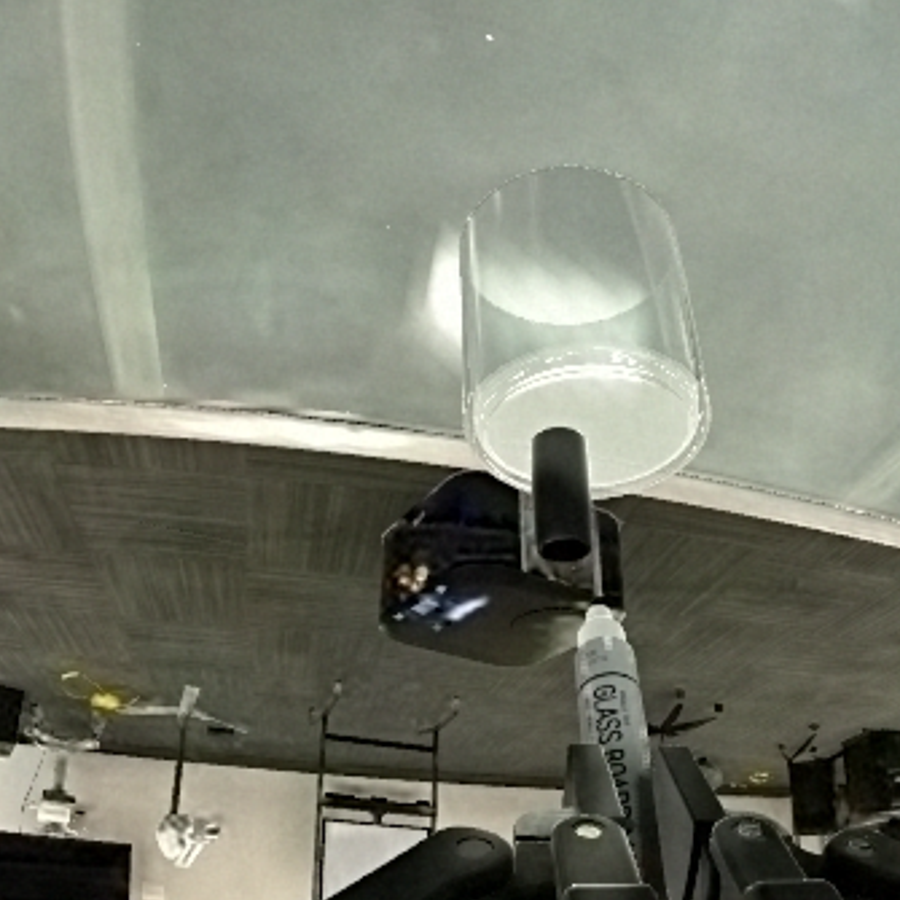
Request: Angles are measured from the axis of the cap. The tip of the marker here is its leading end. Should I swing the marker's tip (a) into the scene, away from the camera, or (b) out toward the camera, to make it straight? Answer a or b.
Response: b
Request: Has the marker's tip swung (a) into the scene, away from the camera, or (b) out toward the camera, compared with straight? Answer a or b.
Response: a
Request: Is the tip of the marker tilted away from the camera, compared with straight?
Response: Yes
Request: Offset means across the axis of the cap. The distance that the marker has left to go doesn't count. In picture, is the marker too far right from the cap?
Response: Yes
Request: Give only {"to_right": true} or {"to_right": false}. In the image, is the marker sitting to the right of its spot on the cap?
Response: {"to_right": true}
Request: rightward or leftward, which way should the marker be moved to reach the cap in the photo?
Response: leftward
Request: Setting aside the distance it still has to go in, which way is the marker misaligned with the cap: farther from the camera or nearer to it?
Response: Farther
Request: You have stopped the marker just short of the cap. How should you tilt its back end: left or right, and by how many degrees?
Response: Left, 3°
